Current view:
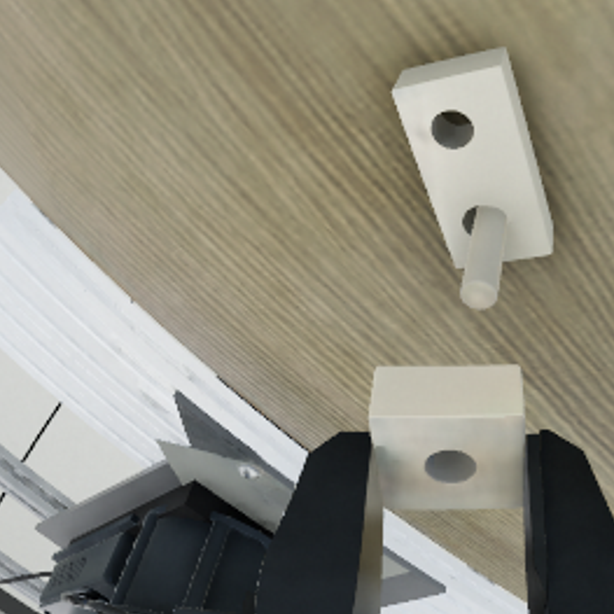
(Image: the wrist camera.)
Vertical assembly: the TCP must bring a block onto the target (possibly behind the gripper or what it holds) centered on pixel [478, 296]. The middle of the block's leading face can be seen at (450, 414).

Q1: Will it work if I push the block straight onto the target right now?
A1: Not yet. Tilt the block's tail end 6 deg left and 5 deg to the far side, pivoting on its leading end. Shift the block 2 mm right and 6 mm to the near side. Then guide it straight on.
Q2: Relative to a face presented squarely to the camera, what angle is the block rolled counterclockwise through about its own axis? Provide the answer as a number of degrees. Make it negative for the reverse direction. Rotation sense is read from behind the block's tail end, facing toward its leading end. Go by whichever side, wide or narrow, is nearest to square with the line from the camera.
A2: 3
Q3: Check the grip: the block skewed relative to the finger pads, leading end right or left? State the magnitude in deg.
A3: 0 deg
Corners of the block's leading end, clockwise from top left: (373, 364), (522, 362), (519, 457), (388, 459)
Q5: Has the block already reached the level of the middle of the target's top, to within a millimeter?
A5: No
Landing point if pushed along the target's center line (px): (468, 313)
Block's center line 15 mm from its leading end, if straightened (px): (441, 470)
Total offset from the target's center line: 6 mm
